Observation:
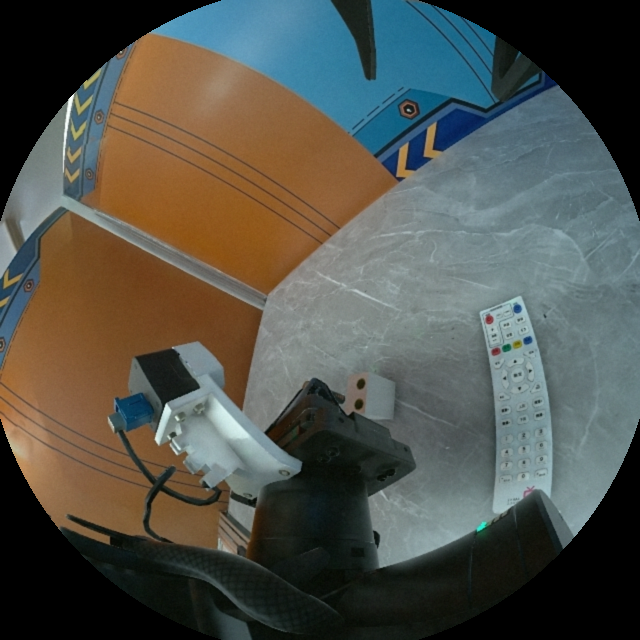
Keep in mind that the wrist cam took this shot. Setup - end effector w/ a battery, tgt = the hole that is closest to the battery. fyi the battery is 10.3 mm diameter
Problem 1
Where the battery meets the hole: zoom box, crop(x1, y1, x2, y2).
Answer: crop(300, 350, 400, 450)
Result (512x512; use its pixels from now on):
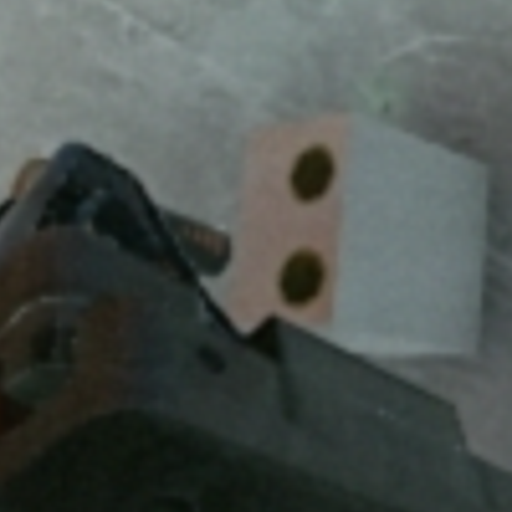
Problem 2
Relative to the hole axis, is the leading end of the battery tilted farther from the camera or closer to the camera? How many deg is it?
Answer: Closer, 2 degrees
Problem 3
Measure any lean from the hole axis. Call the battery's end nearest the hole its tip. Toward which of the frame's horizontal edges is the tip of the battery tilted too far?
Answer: Toward the bottom edge
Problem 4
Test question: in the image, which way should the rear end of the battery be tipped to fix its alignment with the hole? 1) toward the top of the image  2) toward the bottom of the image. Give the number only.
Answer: 2
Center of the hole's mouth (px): (301, 278)
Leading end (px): (216, 254)
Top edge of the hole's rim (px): (308, 252)
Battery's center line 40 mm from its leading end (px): (43, 191)
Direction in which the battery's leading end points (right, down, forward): [0.77, 0.45, 0.45]
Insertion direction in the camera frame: [0.76, 0.40, 0.50]
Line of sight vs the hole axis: 43 degrees
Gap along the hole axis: 23.8 mm
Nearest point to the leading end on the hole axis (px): (216, 256)
